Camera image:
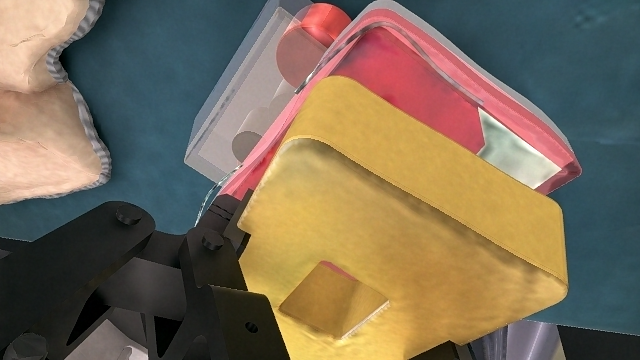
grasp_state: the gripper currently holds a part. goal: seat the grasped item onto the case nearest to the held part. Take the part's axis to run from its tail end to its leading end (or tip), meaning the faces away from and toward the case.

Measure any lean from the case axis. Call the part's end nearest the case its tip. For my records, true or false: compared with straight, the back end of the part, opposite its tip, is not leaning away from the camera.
False

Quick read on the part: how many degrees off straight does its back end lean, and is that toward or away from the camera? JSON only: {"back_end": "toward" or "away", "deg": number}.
{"back_end": "away", "deg": 12}

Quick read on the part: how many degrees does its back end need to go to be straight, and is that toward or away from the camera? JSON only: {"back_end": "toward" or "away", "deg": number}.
{"back_end": "toward", "deg": 12}

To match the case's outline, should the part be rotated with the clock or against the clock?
with

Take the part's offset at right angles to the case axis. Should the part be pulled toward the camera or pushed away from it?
pushed

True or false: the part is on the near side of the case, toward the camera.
True

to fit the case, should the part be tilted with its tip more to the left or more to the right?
left

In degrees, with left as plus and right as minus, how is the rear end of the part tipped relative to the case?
+5°

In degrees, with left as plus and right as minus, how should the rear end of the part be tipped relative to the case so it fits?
-5°

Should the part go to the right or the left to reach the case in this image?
The left

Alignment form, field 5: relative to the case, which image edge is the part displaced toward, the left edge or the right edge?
Right edge

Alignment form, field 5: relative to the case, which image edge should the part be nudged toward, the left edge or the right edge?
Left edge
